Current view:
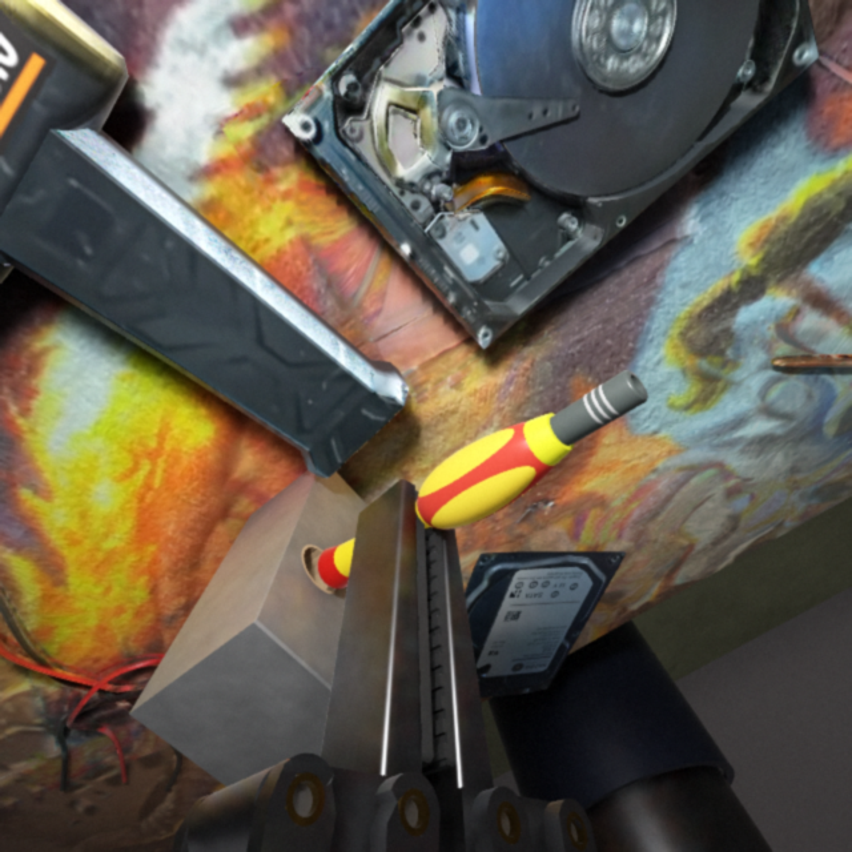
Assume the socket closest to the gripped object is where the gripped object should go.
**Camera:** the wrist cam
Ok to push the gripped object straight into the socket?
No. Tilt the gripped object's back end 3° up in the image and 26° farther from the camera, pivoting on its leading end. Shift the gripped object 3 mm up in the image and 2 mm farther from the camera. Then slide it straight in.

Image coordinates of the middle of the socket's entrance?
(321, 568)

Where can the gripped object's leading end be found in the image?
(333, 569)

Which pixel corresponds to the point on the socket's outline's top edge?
(307, 547)

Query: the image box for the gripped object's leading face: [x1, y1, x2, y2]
[315, 549, 350, 589]

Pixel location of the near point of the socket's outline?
(310, 576)

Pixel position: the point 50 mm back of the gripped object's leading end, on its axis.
(434, 508)

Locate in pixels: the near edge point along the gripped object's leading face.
(318, 579)

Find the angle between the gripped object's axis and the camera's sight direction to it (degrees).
37°

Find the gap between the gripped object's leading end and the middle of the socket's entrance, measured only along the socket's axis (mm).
5 mm

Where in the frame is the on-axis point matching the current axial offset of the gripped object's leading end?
(331, 560)

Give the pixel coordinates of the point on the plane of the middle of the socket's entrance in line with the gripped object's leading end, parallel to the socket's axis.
(322, 577)

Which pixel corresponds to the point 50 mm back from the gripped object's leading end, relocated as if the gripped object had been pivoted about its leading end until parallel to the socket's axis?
(456, 479)

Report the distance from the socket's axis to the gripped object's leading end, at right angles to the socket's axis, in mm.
3 mm
